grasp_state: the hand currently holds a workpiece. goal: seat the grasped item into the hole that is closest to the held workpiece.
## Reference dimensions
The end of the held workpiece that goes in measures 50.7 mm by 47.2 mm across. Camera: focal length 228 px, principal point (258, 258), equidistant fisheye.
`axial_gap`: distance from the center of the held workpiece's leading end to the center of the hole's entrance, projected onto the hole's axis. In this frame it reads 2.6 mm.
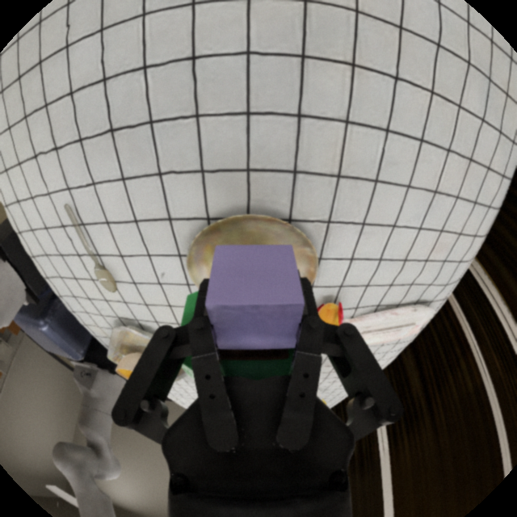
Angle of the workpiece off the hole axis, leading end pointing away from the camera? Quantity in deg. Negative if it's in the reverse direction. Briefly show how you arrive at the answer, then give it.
Leading end at (256, 320)
50 mm back along its center line: (256, 269)
If it were straight, that would be at (256, 271)
The difference has a component of 1.8 px away from the camera
At about 1.31 px/mm, that's 1.8 / 1.31 = 1.4 mm
Its rear end leans asin(1.4 / 50) = 2° that way, so its leading end points towards the camera
So: -2
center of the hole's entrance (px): (245, 325)
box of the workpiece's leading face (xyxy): [218, 295, 295, 349]
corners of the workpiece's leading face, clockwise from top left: (223, 295), (288, 295), (295, 348), (218, 349)
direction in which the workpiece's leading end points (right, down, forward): [-0.01, 0.76, 0.65]
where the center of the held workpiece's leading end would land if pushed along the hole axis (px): (256, 322)
